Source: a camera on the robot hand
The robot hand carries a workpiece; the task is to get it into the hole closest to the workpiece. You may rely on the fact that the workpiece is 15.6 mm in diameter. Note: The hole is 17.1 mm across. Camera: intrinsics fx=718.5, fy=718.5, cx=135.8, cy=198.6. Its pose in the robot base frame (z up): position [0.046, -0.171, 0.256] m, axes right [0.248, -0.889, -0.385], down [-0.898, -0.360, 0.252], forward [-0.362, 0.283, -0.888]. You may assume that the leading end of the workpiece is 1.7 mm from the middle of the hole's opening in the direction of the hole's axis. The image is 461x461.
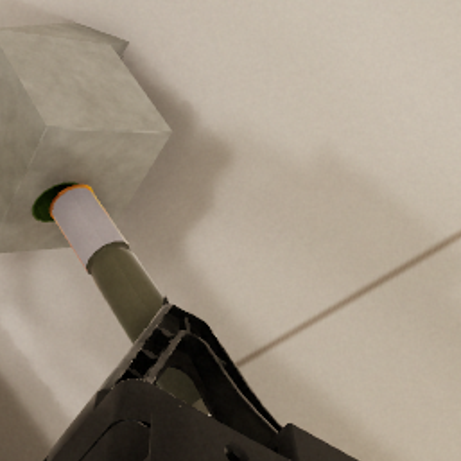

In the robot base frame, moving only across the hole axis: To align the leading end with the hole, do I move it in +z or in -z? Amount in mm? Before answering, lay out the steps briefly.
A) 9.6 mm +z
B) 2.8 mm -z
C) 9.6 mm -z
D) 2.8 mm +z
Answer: Move right ≈ -3.6 mm, along [0.62, -0.58, -0.54]
Move away from the camera ≈ -1.3 mm, along [-0.71, -0.12, -0.69]
z: -3.6 × -0.54 + -1.3 × -0.69 = 2.8 mm
Answer: D

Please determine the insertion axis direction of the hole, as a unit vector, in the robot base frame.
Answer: [0.34, 0.81, -0.48]

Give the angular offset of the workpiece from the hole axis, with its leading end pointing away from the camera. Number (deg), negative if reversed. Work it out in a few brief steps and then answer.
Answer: If it were straight, the workpiece would be seen about 55° from end-on
It's seen about 51° from end-on
Its rear end leans 55 - 51 = 4° toward the camera, so its leading end points away from the camera
Answer: +4

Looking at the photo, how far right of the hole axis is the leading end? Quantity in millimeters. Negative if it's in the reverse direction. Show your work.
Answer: Leading end at [71, 203], hole at [58, 202]
Gap along the axis ≈ 1.7 mm
Pushed straight in, it lands at [69, 199]
Its miss has a component of 11.3 px right
Scale that way ≈ 3.12 px/mm
Offset = 11.3 / 3.12 = 3.6 mm
Answer: +3.6

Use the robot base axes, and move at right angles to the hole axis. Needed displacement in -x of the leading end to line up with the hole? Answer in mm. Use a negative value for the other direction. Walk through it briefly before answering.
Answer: Move right ≈ -3.6 mm, along [0.62, -0.58, -0.54]
Move away from the camera ≈ -1.3 mm, along [-0.71, -0.12, -0.69]
x: -3.6 × 0.62 + -1.3 × -0.71 = -1.3 mm
Answer: +1.3

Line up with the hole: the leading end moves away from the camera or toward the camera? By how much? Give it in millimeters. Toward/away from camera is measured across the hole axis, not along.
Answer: 1.3 mm toward

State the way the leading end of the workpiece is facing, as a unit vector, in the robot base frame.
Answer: [0.25, 0.83, -0.50]

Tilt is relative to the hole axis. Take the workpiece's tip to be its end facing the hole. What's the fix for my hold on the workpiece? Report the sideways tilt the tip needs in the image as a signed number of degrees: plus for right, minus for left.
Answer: 3°

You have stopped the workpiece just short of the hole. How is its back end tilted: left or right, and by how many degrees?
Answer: Right, 3°

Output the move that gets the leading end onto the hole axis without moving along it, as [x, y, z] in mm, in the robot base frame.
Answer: [-1.3, 2.2, 2.9]
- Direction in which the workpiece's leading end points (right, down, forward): [-0.48, -0.65, 0.59]
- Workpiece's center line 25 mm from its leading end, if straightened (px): [104, 262]
